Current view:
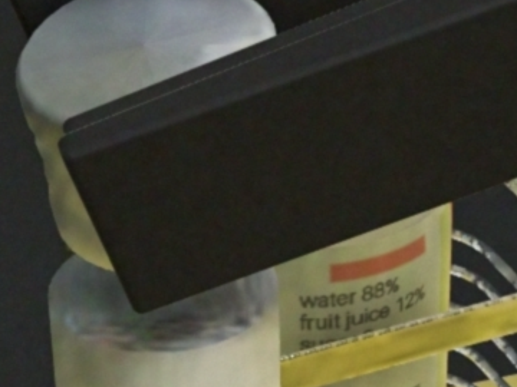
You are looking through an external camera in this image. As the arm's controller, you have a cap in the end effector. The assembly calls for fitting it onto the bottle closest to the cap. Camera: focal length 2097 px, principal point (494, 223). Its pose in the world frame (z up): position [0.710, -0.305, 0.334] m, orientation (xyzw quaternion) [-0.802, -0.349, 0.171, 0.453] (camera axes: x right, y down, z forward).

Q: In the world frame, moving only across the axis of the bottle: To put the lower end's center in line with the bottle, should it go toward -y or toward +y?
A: -y

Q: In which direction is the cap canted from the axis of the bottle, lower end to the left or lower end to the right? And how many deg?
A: 8° right

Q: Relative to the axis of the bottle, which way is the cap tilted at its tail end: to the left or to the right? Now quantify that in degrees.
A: 8° left

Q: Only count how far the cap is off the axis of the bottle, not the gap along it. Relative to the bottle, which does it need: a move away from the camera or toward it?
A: toward

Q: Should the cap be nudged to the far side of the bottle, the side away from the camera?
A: No

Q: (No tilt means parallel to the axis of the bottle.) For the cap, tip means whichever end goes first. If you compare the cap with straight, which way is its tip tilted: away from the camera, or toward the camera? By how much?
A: Away from the camera, 8 degrees

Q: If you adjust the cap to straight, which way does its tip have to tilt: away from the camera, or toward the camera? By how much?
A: Toward the camera, 8 degrees

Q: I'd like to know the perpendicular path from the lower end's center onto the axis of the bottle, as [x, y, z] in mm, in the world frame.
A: [0.5, -3.3, 0.0]

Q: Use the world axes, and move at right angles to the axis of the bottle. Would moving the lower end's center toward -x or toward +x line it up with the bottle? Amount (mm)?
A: 0 mm

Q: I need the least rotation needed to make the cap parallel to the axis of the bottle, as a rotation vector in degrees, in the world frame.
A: [-11, -1, 0]

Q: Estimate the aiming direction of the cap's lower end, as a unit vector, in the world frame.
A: [-0.03, 0.20, -0.98]
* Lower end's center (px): (180, 199)
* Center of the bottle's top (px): (164, 288)
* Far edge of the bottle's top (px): (161, 227)
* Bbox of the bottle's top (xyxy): [48, 227, 278, 355]
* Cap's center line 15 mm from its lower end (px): (156, 97)
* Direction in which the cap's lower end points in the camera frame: [0.08, 0.75, 0.65]
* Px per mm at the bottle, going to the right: 8.5
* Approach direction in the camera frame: [-0.04, 0.85, 0.53]
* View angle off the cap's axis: 51°

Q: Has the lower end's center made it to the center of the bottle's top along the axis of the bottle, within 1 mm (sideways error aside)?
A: No
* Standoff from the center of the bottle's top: 11 mm
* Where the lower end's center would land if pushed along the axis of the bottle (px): (183, 277)
